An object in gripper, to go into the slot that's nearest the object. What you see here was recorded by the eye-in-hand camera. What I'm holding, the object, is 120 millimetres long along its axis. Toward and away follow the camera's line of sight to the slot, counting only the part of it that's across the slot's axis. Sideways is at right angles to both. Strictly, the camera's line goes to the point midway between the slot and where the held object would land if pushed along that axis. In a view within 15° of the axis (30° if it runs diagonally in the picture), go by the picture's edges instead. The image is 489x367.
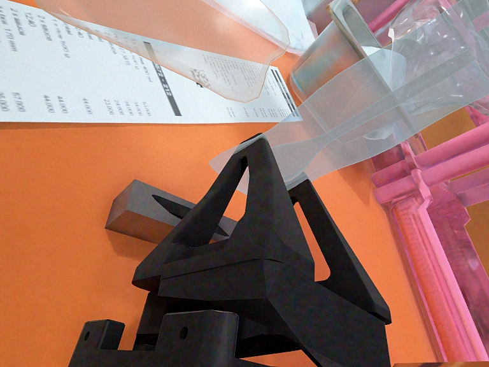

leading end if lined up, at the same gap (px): x=218, y=202
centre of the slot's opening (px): x=193, y=216
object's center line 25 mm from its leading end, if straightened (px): x=272, y=168
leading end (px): x=239, y=188
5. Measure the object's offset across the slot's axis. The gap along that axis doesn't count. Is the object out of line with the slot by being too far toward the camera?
No
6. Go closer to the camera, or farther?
Closer.
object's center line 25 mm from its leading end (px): x=275, y=167
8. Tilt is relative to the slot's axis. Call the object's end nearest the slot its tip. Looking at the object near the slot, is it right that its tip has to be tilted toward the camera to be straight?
No
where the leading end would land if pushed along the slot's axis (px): x=215, y=203
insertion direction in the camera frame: [-0.66, 0.41, 0.63]
